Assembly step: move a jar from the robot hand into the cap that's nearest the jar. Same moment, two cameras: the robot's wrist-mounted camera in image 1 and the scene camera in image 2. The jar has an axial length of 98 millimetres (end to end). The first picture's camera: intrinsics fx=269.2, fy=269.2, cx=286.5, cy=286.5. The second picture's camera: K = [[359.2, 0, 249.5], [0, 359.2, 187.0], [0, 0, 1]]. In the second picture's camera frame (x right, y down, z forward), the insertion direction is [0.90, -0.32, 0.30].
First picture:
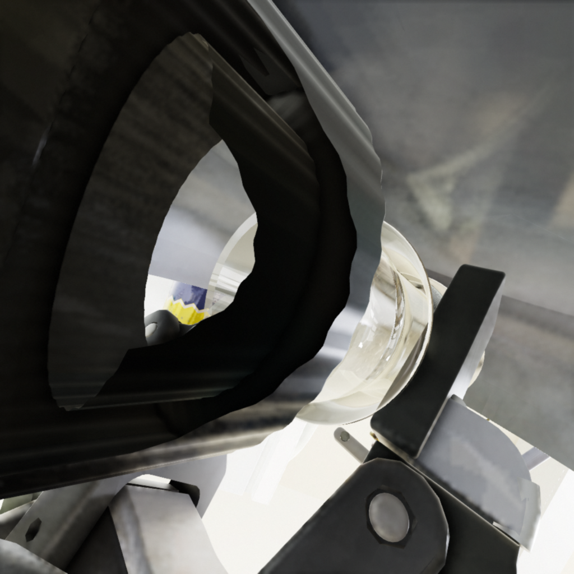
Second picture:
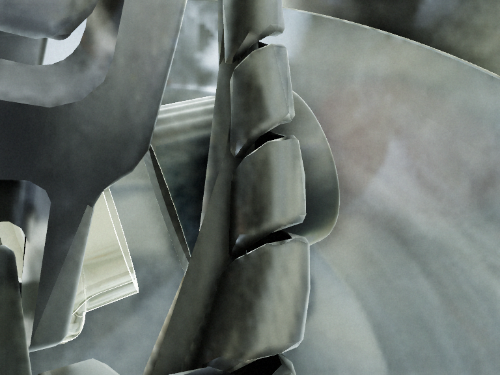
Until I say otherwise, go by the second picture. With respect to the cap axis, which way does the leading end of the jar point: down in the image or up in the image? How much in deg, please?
Down, 2 degrees

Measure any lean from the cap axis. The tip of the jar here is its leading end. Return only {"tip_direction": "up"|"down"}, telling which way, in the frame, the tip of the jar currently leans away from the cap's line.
{"tip_direction": "down"}

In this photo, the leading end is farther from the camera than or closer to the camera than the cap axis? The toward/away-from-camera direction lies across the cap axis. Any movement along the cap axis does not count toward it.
Closer

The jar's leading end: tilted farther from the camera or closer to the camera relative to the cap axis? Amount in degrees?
Farther, 1 degree

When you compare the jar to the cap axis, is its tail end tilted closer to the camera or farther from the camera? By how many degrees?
Closer, 1 degree

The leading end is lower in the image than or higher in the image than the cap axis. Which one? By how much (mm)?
Higher, 1.7 mm

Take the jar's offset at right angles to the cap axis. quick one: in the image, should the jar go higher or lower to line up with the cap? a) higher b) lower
b
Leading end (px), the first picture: (266, 292)
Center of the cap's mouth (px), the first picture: (216, 256)
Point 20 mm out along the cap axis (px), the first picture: (307, 289)
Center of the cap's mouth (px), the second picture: (165, 207)
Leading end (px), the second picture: (115, 216)
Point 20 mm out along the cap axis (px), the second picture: (73, 239)
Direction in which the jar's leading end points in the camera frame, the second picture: [0.91, -0.28, 0.31]
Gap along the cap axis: 10.5 mm
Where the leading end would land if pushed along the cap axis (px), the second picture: (163, 200)
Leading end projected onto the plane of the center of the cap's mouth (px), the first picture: (209, 276)

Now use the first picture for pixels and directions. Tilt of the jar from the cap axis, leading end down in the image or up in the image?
Up
